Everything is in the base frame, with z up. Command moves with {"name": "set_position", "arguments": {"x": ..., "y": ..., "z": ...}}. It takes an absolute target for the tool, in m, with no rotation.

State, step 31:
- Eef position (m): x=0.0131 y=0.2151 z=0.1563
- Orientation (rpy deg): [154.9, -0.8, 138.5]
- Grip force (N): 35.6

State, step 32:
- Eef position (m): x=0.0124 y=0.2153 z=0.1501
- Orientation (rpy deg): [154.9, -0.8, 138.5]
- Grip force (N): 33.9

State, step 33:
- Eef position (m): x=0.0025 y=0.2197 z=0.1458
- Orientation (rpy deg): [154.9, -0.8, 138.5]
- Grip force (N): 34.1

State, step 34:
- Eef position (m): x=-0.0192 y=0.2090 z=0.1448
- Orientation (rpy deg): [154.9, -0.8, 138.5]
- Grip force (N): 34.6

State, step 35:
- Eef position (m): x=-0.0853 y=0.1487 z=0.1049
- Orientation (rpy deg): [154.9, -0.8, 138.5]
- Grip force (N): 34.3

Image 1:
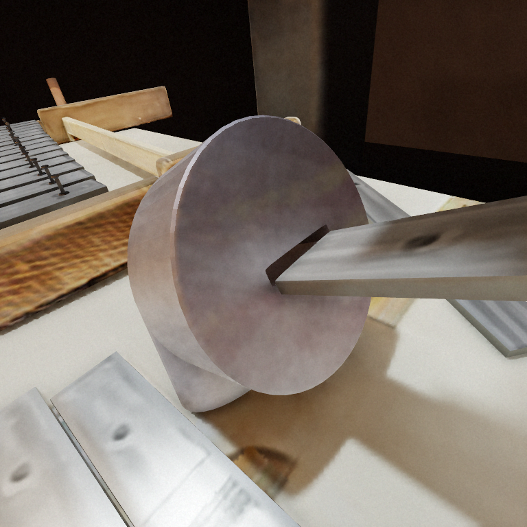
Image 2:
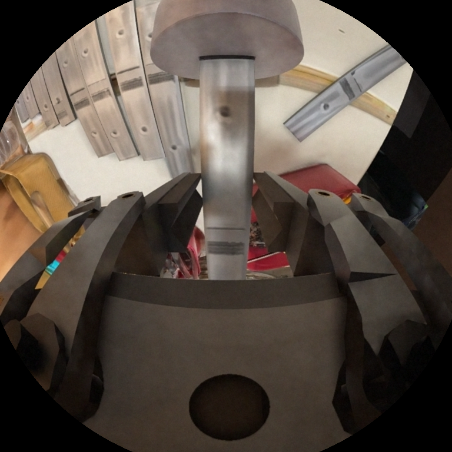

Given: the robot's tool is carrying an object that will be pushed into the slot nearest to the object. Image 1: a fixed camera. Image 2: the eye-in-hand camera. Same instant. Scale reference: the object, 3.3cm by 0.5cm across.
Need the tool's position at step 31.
x=0.0131 y=0.2151 z=0.1563
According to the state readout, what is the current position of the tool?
x=-0.0853 y=0.1487 z=0.1049
